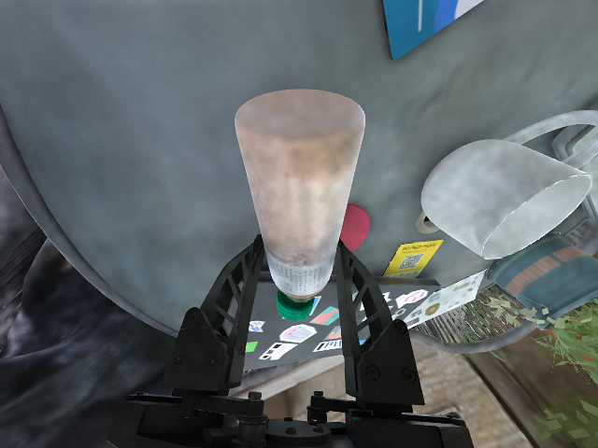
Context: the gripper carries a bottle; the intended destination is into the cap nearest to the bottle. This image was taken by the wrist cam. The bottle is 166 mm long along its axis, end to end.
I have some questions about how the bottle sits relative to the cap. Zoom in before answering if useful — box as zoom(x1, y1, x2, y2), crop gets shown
zoom(160, 150, 380, 370)
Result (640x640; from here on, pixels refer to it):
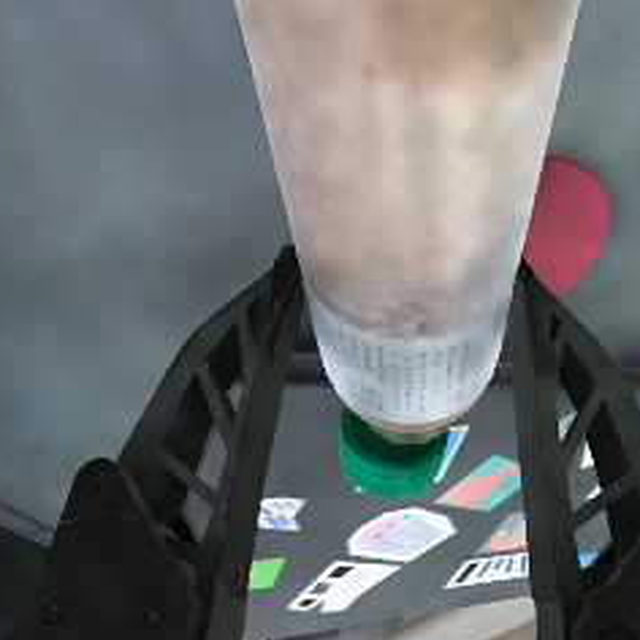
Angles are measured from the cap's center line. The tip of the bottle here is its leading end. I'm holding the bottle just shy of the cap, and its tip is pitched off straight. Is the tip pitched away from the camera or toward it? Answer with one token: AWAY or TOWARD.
AWAY
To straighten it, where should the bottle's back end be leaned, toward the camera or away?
It should be leaned away from the camera.
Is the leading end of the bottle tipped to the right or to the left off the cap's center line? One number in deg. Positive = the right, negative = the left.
4.1
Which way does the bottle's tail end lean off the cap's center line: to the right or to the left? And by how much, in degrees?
4.1 degrees left
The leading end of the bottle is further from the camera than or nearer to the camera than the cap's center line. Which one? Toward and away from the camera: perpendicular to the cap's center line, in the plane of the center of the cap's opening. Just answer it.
Nearer
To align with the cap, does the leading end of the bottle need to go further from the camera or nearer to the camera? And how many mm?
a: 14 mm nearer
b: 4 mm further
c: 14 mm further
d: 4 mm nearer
b
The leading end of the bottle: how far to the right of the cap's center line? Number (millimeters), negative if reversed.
4
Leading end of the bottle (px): (409, 394)
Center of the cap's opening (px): (395, 422)
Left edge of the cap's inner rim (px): (349, 415)
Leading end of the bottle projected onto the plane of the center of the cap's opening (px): (403, 433)
